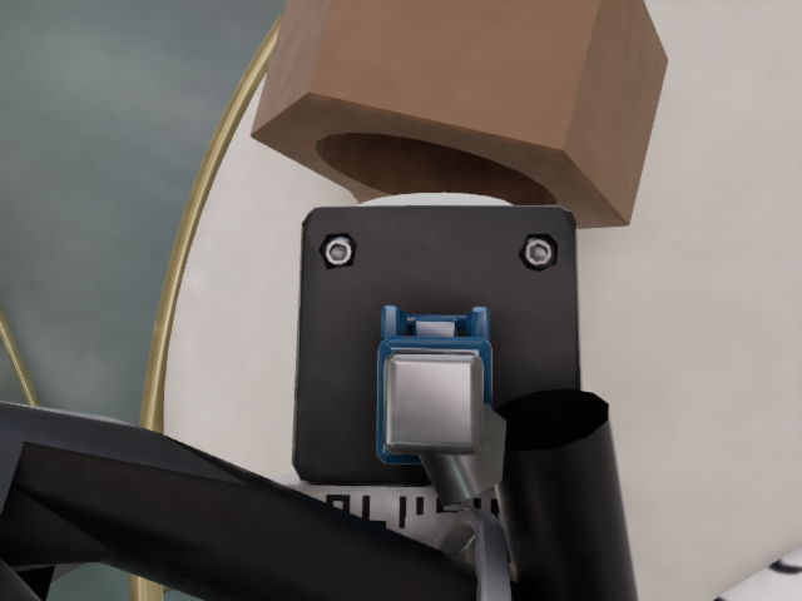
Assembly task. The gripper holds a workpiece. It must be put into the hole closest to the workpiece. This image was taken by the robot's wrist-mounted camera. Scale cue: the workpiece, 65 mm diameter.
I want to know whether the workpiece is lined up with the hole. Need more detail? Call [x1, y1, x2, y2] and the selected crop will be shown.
[200, 0, 650, 450]
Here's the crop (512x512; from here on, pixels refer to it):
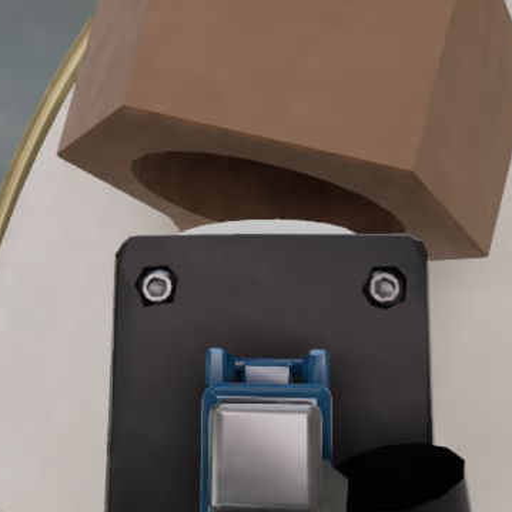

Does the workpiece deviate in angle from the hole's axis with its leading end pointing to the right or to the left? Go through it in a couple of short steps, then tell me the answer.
Leading end at [265, 241]
10 mm back along its center line: [265, 281]
If it were straight, that would be at [255, 280]
The difference has a component of 10.0 px to the right
At about 4.02 px/mm, that's 10.0 / 4.02 = 2.5 mm
Its rear end leans asin(2.5 / 10) = 14° that way, so its leading end points to the left
=> Left

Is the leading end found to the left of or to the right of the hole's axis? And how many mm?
1.7 mm right

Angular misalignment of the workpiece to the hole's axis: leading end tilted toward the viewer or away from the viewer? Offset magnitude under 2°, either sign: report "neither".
neither

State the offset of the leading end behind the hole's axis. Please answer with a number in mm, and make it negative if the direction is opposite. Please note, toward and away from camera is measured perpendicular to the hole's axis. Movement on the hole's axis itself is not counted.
10.5

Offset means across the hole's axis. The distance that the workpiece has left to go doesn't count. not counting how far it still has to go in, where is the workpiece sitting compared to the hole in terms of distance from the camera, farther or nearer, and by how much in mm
farther, 10.5 mm
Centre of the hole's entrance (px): [266, 206]
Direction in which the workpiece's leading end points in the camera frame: [0.00, -1.00, 0.08]
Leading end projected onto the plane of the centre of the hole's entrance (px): [271, 218]
